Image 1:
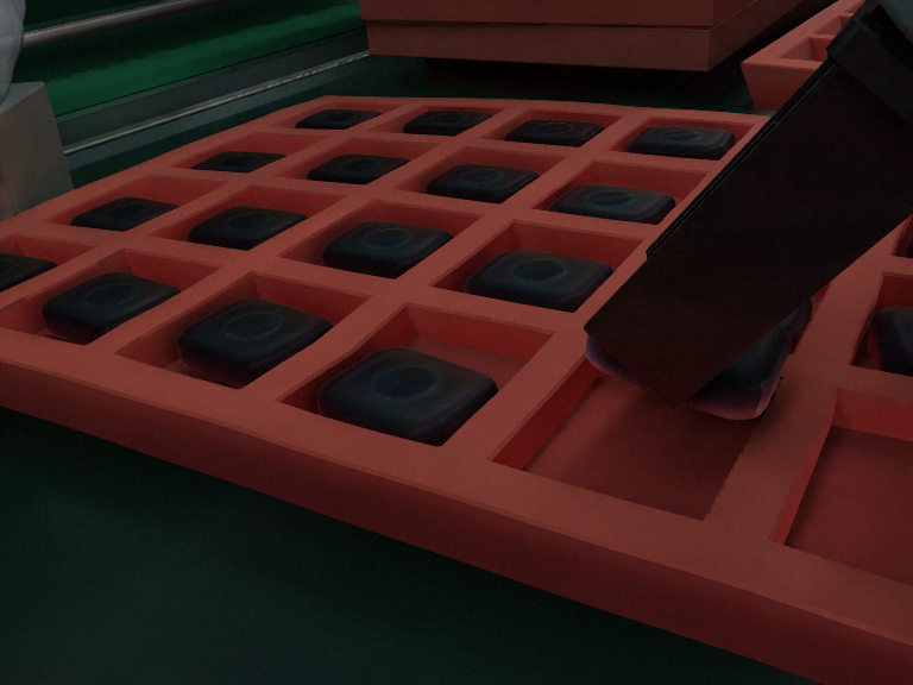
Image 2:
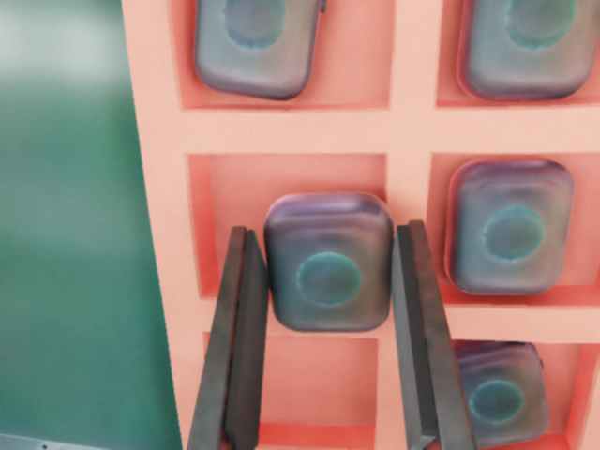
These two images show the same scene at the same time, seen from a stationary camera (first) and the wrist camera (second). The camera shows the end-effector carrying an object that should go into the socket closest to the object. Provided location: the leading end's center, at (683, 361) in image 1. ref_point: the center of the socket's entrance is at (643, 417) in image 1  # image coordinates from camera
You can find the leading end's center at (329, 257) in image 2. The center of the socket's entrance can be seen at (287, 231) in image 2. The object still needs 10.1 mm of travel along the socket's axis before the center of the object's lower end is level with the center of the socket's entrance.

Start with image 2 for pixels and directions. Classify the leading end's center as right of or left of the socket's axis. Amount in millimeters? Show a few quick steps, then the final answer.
Leading end at (329, 257), socket at (287, 231)
Gap along the axis ≈ 10.1 mm
Pushed straight in, it lands at (330, 247)
Its miss has a component of 44.6 px right
Scale that way ≈ 2.83 px/mm
Offset = 44.6 / 2.83 = 15.8 mm
Answer: right, 15.8 mm
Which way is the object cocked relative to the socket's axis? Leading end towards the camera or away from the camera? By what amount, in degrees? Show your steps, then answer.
Leading end at (329, 257)
10 mm back along its center line: (329, 275)
If it were straight, that would be at (329, 269)
The difference has a component of 5.9 px away from the camera
At about 2.98 px/mm, that's 5.9 / 2.98 = 2.0 mm
Its rear end leans asin(2.0 / 10) = 12° that way, so its leading end points towards the camera
Answer: towards, 12 degrees
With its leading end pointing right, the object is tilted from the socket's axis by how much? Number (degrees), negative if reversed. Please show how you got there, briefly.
Leading end at (329, 257)
10 mm back along its center line: (329, 275)
If it were straight, that would be at (329, 269)
The difference has a component of 1.3 px right
At about 3.23 px/mm, that's 1.3 / 3.23 = 0.4 mm
Its rear end leans asin(0.4 / 10) = 2° that way, so its leading end points left
Answer: -2
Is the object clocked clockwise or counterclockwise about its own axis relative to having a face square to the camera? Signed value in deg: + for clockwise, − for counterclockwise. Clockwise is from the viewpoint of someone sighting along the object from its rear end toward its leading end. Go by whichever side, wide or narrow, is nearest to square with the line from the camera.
-3
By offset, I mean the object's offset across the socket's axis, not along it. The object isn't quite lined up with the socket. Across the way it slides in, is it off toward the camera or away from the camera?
away
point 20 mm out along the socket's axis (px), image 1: (644, 351)
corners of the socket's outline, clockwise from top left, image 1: (597, 340), (782, 376), (705, 522), (489, 461)
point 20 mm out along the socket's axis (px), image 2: (280, 252)
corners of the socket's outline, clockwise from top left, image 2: (186, 153), (389, 153), (381, 304), (200, 299)
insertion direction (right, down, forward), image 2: [0.08, -0.30, 0.95]
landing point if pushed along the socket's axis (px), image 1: (682, 393)
